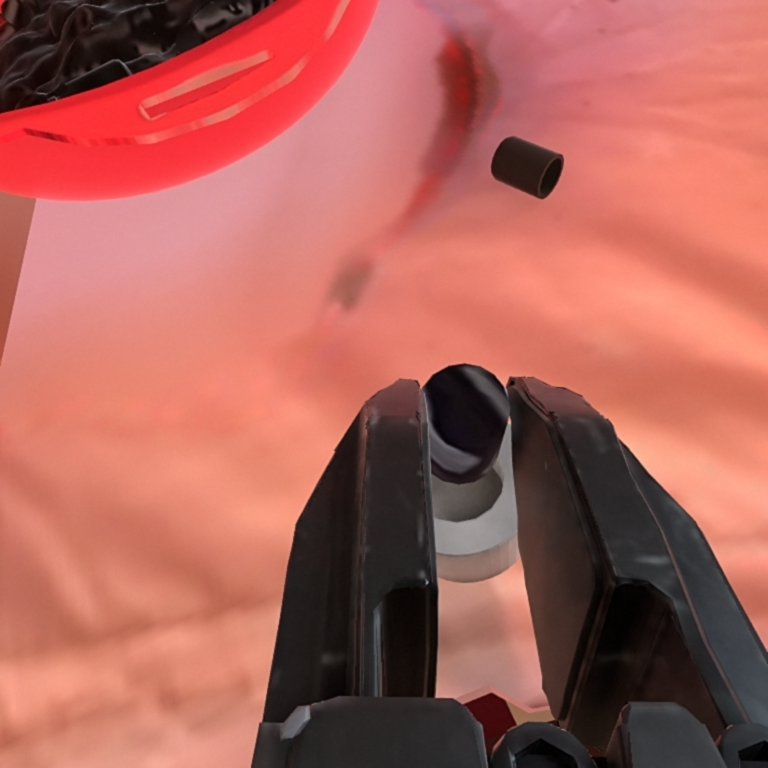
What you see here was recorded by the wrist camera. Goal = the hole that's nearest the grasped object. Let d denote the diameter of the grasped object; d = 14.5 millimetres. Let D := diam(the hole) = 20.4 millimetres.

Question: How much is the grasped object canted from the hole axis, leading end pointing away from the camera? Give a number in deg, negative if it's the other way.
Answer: 1
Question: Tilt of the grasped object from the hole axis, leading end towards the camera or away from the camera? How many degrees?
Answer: 1° away
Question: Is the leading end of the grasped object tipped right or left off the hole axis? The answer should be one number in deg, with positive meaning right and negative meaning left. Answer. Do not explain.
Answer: -7
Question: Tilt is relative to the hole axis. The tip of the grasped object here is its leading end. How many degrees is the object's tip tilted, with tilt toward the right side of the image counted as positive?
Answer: -7°
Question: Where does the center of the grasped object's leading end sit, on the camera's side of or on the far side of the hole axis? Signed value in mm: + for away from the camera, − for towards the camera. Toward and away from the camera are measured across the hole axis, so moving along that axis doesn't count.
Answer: -3.3
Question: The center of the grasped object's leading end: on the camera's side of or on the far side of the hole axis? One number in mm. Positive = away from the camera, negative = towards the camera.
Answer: -3.3
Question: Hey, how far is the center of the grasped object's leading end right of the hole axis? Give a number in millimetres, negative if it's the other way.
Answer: 1.5
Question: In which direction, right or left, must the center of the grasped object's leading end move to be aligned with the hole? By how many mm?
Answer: 1.5 mm left
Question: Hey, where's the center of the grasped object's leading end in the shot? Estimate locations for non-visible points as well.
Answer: [458, 446]
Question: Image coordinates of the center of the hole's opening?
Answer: [456, 475]
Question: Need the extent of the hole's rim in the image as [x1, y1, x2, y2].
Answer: [409, 432, 504, 522]
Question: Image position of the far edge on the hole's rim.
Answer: [448, 433]
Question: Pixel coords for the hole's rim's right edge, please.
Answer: [503, 467]
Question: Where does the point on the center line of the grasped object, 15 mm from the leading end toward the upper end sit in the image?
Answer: [463, 409]
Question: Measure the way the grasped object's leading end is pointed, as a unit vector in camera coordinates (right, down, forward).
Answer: [0.05, 0.49, 0.87]
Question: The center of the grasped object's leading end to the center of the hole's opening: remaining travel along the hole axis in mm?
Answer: 22.5 mm
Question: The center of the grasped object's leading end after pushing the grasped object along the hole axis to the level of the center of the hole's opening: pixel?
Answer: [465, 489]
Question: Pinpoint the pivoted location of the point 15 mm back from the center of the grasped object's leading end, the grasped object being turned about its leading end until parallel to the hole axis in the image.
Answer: [451, 409]
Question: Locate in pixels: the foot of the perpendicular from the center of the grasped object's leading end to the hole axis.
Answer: [447, 432]
